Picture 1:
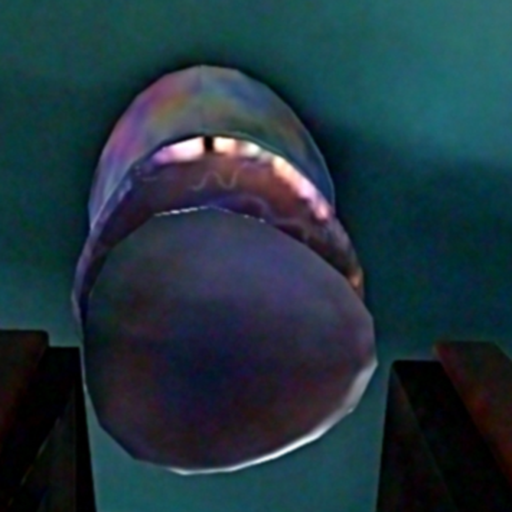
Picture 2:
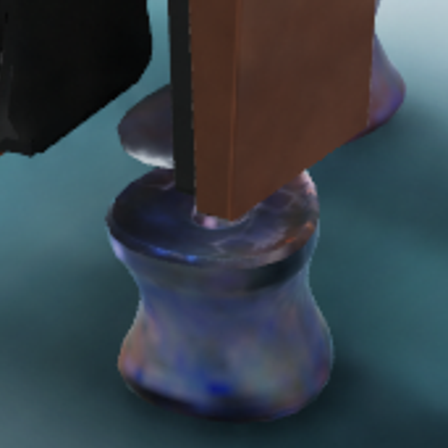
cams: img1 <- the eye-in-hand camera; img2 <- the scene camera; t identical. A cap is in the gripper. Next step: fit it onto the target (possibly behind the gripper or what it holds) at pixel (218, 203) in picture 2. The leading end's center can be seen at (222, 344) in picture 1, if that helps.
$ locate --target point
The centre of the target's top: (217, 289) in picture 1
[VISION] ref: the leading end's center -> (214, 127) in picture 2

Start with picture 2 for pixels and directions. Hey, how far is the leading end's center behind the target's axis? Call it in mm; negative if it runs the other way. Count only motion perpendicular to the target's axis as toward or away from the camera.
0.5

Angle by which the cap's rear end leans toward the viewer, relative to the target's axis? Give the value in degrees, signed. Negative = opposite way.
-3.6
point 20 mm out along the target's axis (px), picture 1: (229, 448)
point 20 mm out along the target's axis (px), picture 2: (203, 44)
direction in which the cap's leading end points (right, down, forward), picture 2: [0.02, 0.85, 0.53]
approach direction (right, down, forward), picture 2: [0.02, 0.82, 0.58]
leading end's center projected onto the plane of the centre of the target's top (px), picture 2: (221, 200)
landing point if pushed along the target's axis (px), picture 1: (218, 282)
